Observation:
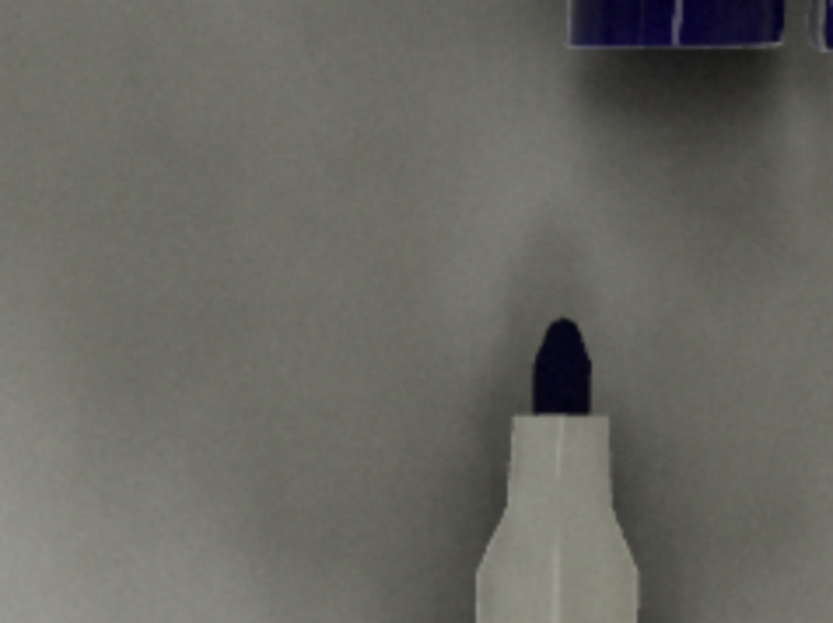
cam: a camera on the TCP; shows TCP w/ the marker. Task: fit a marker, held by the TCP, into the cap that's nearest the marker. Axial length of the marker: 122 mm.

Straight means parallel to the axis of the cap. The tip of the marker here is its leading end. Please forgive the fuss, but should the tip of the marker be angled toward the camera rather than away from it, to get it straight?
Yes
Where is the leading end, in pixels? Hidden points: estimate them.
[563, 316]
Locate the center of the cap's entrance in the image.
[673, 47]
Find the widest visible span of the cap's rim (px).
182 px
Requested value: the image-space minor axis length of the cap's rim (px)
1 px
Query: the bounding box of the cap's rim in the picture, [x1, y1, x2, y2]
[582, 46, 764, 48]
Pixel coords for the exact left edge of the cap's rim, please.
[582, 48]
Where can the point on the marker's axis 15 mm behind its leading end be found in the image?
[558, 513]
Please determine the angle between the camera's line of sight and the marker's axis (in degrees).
87°
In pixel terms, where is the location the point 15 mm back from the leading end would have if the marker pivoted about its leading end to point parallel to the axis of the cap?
[556, 509]
